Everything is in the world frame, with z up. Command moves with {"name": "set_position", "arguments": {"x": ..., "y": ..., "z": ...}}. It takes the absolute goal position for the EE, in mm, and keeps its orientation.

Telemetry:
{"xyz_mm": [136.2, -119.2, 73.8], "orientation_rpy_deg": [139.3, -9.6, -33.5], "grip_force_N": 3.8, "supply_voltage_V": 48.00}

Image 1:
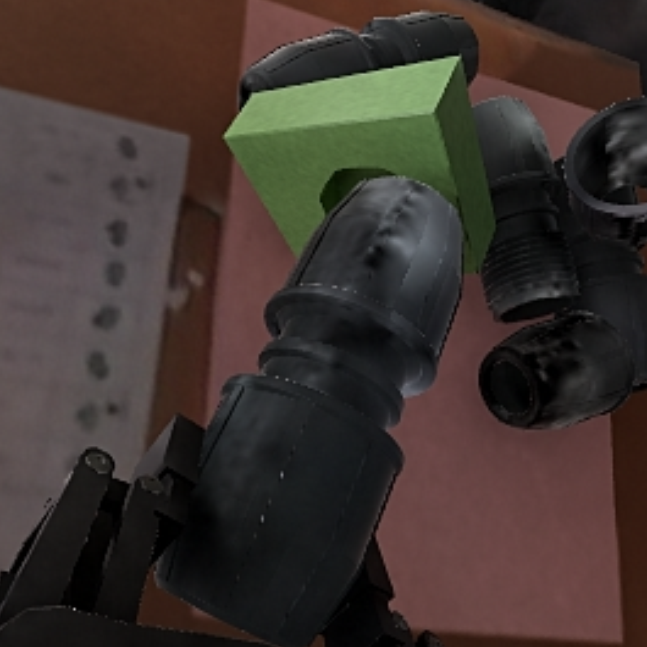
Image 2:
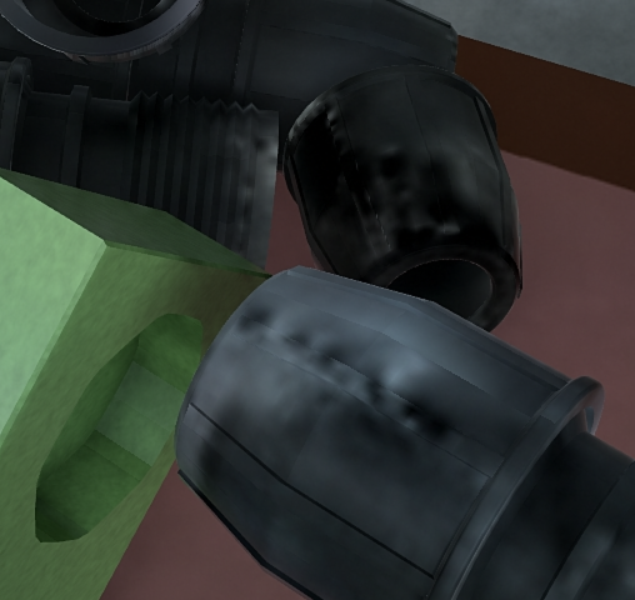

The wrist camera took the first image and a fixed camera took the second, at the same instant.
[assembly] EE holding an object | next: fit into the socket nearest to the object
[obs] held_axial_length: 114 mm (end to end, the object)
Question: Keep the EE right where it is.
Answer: {"name": "set_position", "arguments": {"x": 136.2, "y": -119.2, "z": 73.8}}
